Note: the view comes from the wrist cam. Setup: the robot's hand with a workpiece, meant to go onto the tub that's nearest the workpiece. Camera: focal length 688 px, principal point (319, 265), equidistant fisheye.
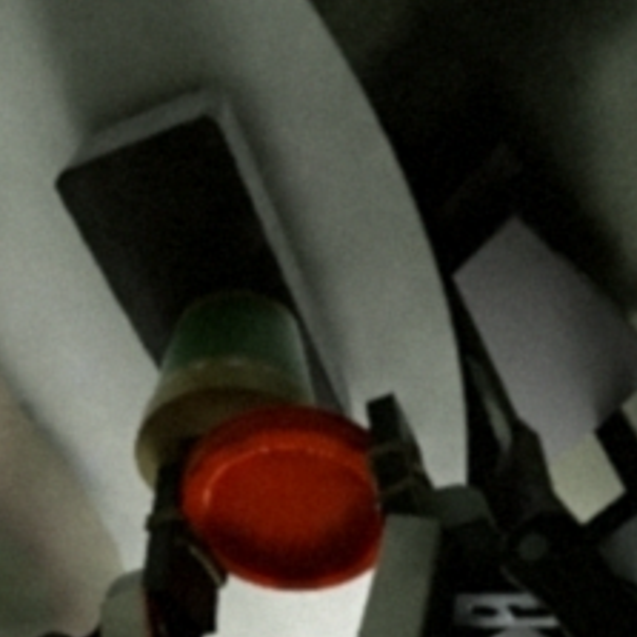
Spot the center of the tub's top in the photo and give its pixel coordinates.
(231, 462)
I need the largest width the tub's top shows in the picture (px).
193
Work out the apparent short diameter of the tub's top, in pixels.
135
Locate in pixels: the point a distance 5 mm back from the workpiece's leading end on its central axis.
(292, 512)
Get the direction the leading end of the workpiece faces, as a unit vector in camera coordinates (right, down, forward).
[0.03, -0.34, 0.94]
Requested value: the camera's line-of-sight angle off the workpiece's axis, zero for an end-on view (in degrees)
40
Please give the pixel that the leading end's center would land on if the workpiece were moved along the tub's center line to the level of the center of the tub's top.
(291, 468)
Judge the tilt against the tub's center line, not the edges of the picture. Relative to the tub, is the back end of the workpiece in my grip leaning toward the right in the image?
No
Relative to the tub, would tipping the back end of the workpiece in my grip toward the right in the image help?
Yes
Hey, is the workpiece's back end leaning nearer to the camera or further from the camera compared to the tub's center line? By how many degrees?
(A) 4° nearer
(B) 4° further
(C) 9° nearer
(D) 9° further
C
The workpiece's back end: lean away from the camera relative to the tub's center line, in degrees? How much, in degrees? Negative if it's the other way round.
-9
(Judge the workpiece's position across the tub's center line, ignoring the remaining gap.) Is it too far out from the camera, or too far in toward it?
Too far out from the camera, 2.4 mm.
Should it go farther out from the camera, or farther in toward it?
Farther in toward the camera, 2.4 mm.
